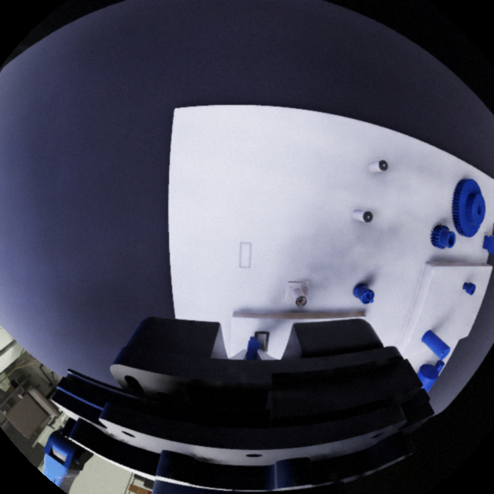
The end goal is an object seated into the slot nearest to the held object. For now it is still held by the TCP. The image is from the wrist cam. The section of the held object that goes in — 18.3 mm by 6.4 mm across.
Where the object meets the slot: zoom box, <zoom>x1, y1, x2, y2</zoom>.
<zoom>190, 280, 290, 380</zoom>
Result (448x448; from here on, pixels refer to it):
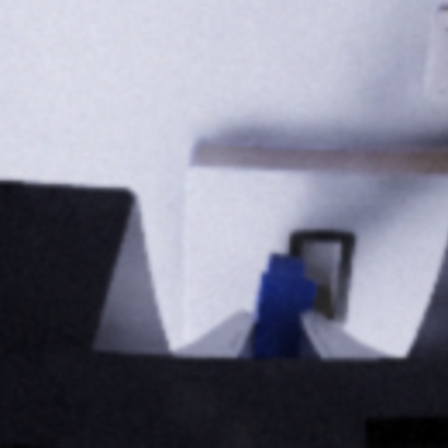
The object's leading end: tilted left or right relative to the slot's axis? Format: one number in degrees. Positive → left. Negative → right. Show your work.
Leading end at (277, 296)
10 mm back along its center line: (276, 326)
If it were straight, that would be at (276, 332)
The difference has a component of 0.1 px left
At about 5.76 px/mm, that's 0.1 / 5.76 = 0.0 mm
Its back end leans asin(0.0 / 10) = 0° that way
So: 0
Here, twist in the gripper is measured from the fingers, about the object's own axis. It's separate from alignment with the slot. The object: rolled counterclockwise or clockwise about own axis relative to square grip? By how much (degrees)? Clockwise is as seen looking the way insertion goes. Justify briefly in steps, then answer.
Across its leading end, its midline runs from (260, 293) to (294, 299)
Square in the fingers, that would run from (259, 296) to (295, 296)
So it's rolled about 10° clockwise
So: Clockwise, 10 deg
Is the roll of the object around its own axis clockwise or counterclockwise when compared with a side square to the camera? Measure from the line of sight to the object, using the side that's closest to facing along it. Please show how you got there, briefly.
Across its leading end, its midline runs from (260, 293) to (294, 299)
Square to the camera, that would run from (259, 296) to (295, 296)
So it's rolled about 10° clockwise
So: Clockwise
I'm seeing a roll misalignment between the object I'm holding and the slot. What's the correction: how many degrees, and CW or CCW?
8° CCW
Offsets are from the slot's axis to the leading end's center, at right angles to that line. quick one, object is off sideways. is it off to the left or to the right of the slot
to the left
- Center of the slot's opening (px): (318, 281)
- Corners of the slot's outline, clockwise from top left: (301, 240), (343, 242), (333, 320), (294, 318)
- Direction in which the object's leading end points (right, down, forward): [0.04, -0.10, 0.99]
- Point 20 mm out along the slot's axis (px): (321, 354)
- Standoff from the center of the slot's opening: 4.7 mm
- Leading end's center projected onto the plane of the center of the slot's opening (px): (277, 280)
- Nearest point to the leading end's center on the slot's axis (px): (318, 297)
